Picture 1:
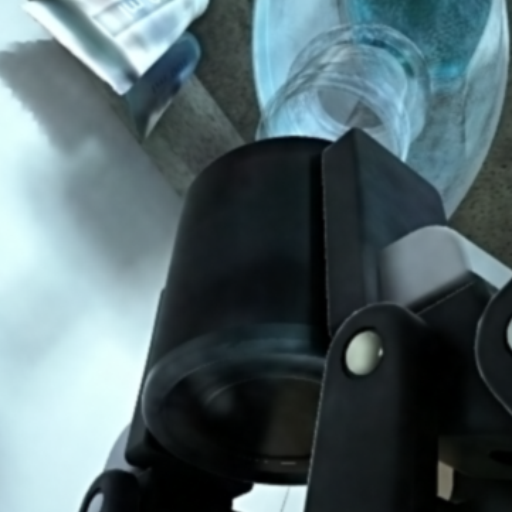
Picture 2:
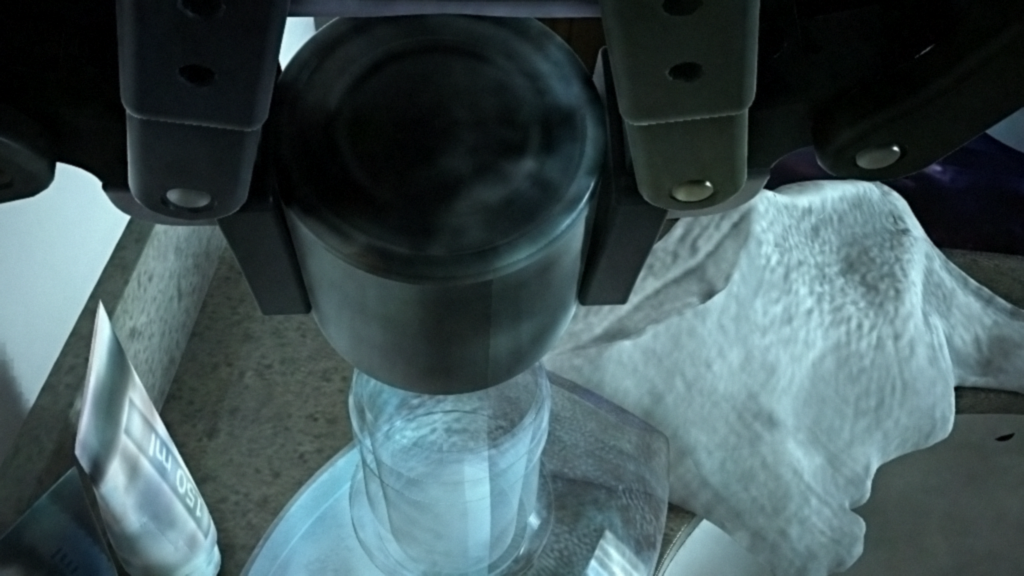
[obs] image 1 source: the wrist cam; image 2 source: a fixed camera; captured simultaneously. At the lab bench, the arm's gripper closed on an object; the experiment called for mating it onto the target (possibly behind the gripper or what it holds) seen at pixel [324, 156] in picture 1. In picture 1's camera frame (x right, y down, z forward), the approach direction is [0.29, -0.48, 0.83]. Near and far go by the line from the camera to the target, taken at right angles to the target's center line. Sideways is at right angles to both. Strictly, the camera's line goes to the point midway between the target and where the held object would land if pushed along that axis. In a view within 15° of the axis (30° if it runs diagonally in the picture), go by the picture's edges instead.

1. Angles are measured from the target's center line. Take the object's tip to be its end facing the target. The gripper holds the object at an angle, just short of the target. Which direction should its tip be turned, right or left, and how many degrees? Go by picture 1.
Right, 17 degrees
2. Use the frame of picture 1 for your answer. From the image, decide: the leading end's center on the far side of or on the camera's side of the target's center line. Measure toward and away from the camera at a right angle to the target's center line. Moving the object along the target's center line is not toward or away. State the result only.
Far side
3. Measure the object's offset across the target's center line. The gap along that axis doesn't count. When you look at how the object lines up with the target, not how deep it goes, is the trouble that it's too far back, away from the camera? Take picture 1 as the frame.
Yes
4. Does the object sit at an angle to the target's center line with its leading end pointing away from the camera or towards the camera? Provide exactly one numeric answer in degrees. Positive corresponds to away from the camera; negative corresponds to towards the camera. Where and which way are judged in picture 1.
-7
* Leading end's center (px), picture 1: (291, 223)
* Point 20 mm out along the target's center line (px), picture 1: (303, 195)
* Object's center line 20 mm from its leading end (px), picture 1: (287, 304)
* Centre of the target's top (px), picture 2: (449, 376)
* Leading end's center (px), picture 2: (444, 266)
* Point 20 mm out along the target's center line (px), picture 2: (448, 304)
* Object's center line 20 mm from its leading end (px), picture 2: (442, 206)
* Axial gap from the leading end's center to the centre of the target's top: 30.0 mm
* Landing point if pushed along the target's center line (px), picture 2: (446, 380)
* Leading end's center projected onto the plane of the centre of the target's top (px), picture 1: (325, 159)
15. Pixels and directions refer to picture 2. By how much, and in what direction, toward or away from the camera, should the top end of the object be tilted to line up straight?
18° away from the camera
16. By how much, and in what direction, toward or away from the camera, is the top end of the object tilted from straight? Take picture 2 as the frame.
18° toward the camera
